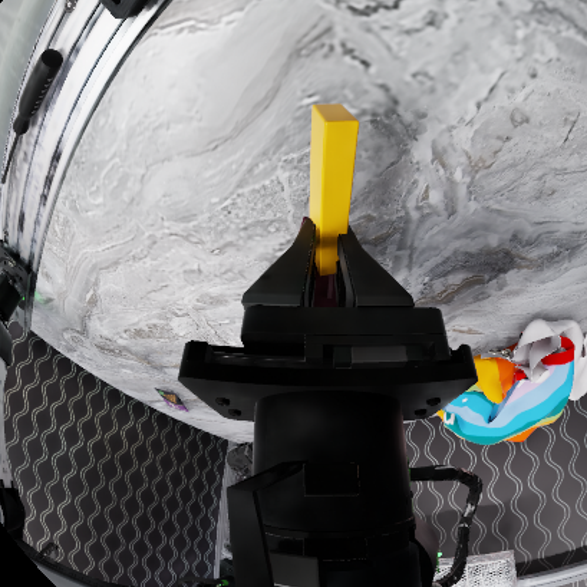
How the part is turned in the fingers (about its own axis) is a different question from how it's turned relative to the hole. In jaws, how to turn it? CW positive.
+15°

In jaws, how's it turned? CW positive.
-15°

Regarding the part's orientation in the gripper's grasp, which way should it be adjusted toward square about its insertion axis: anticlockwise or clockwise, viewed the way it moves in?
Clockwise

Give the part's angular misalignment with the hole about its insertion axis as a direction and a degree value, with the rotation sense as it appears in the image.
anticlockwise 18 deg

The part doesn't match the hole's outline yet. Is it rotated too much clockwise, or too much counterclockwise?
It's rotated too much counterclockwise.

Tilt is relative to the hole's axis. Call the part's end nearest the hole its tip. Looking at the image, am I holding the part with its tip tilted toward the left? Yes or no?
No

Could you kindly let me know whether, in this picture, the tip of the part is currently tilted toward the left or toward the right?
The tip is tilted toward the right.

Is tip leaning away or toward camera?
away
